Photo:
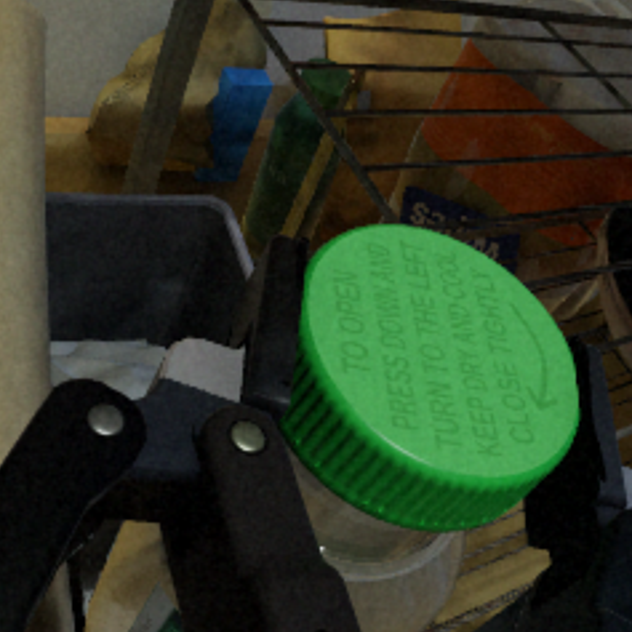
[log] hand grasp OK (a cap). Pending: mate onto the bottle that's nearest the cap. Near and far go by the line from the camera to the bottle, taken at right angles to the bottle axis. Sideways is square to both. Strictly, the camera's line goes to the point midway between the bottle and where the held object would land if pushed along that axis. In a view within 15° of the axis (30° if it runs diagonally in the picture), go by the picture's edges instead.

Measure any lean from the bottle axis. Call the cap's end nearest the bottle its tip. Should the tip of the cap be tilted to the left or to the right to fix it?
The tip should be tilted to the right.
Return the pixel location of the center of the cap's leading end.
x=406, y=392
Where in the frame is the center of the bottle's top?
x=381, y=420
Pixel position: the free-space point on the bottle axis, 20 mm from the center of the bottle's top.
x=423, y=362
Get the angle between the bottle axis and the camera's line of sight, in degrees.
42
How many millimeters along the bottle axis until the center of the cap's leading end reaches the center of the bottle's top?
13.3 mm
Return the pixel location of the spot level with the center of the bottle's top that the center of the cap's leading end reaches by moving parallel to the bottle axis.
x=379, y=429
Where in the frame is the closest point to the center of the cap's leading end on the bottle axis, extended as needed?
x=408, y=383
